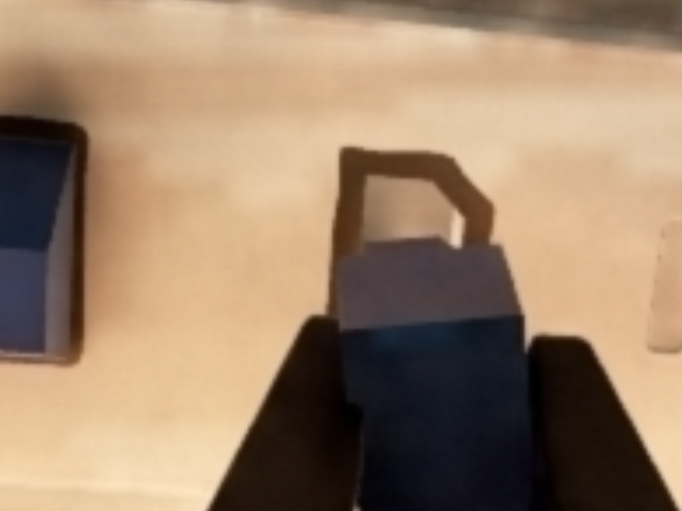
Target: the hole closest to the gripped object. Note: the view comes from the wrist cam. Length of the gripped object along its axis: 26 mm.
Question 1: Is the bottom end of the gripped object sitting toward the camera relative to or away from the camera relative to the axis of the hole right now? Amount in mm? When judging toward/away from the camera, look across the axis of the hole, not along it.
Toward, 5.5 mm

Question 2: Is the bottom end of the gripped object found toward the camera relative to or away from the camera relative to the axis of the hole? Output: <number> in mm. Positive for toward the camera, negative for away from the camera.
5.5

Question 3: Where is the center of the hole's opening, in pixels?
[408, 269]

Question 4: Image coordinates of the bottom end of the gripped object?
[423, 335]

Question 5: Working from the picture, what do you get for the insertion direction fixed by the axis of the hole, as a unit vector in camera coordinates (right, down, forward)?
[-0.15, -0.37, 0.92]

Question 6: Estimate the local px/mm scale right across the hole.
10.2

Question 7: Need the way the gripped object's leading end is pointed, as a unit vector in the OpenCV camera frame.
[-0.14, -0.37, 0.92]

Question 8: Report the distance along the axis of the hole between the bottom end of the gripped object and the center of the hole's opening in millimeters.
34.4 mm

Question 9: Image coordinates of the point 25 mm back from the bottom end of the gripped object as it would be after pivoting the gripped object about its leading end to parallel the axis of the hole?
[443, 459]

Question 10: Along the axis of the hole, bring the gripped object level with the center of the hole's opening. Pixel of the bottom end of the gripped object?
[403, 216]
